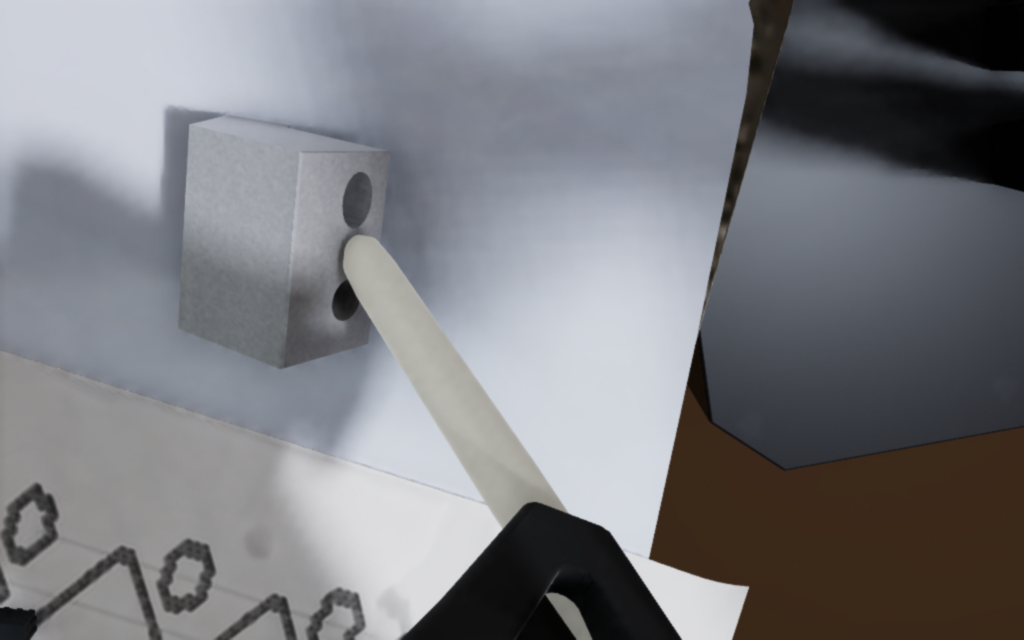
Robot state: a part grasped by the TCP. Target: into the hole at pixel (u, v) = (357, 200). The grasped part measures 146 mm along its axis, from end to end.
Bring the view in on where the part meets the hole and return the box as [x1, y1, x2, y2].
[290, 140, 550, 400]
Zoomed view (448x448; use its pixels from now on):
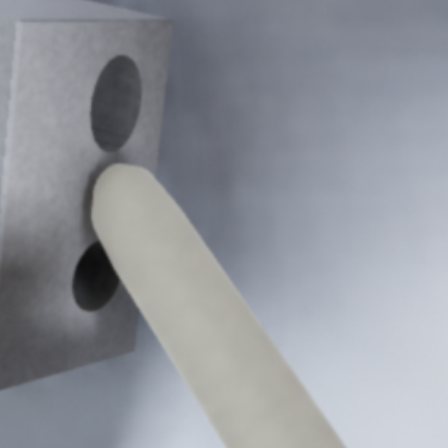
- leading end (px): (112, 185)
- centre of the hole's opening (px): (116, 104)
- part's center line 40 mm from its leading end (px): (238, 374)
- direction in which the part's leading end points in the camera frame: [-0.47, -0.59, 0.65]
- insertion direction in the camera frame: [-0.85, -0.27, 0.45]
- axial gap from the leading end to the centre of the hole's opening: 2.1 mm
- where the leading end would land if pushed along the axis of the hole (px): (100, 182)
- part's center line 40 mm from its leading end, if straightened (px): (371, 263)
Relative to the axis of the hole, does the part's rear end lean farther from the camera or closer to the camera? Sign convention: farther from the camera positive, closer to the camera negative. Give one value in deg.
-20.8
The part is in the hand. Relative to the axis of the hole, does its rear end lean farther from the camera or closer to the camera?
closer
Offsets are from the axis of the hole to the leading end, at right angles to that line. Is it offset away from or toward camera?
Away
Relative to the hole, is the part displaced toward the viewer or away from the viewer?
Away from the viewer
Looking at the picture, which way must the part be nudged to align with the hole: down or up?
Up
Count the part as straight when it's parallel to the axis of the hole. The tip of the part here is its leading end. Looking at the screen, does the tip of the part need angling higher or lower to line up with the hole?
Lower
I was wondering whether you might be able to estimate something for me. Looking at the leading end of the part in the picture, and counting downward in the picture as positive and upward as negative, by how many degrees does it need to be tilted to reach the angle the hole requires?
+23.8°
